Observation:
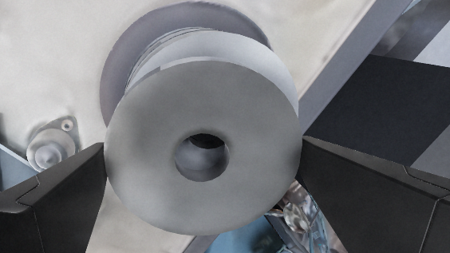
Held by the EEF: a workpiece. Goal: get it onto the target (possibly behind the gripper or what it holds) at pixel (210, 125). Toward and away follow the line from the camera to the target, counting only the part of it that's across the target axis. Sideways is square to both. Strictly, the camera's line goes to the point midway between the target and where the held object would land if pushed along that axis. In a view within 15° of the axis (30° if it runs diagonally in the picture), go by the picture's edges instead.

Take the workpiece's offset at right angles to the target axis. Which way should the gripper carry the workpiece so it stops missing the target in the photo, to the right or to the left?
It should carry it to the right.

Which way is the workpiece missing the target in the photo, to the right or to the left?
It's missing it to the left.

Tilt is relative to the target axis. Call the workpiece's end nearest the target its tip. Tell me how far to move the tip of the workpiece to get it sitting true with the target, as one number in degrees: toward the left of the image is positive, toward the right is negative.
5°

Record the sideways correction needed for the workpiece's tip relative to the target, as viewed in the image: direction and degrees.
Left, 5°

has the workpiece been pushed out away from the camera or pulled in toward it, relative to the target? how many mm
pushed out away from the camera, 4.2 mm

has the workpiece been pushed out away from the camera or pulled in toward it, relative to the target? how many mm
pushed out away from the camera, 4.2 mm

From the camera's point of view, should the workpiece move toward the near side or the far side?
Toward the near side.
